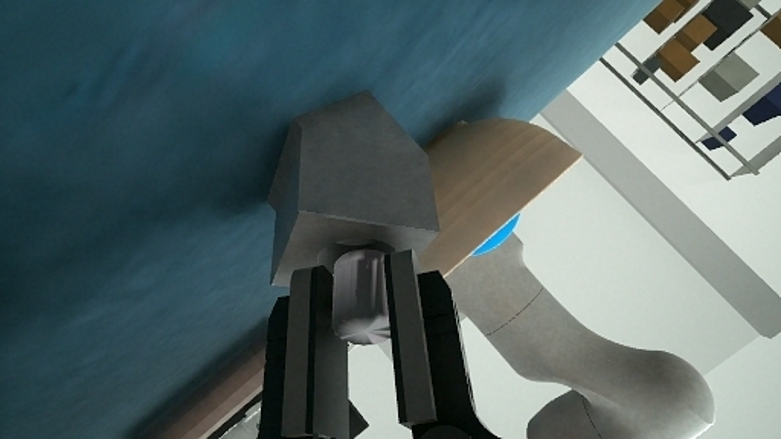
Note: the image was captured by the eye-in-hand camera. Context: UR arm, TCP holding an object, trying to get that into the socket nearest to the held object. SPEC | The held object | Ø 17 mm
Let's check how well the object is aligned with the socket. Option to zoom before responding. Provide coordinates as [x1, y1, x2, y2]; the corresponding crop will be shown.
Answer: [290, 180, 460, 350]
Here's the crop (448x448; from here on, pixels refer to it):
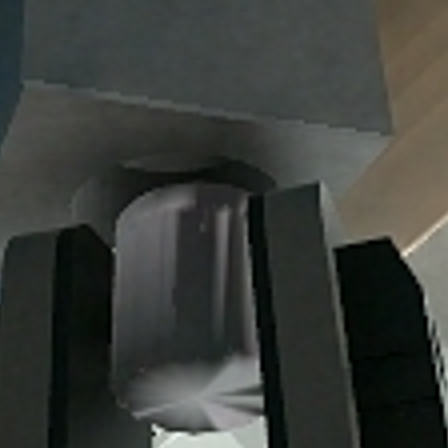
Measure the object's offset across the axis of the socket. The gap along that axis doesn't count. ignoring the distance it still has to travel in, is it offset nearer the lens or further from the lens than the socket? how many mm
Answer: nearer the lens, 3.3 mm
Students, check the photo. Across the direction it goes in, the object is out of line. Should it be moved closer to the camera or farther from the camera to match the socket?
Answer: Farther
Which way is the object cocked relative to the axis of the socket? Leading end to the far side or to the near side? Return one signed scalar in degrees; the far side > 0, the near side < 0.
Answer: 10
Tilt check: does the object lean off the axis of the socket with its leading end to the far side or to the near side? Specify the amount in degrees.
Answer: 10° to the far side
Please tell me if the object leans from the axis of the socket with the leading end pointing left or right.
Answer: Right
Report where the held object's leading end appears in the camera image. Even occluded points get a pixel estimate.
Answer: [201, 236]
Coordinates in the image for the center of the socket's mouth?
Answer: [178, 207]
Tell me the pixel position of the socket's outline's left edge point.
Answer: [71, 212]
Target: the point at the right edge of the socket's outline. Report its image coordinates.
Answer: [283, 202]
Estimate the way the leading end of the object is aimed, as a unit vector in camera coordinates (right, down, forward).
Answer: [-0.02, -0.73, 0.69]
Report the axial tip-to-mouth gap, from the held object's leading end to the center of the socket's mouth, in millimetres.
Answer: 5.2
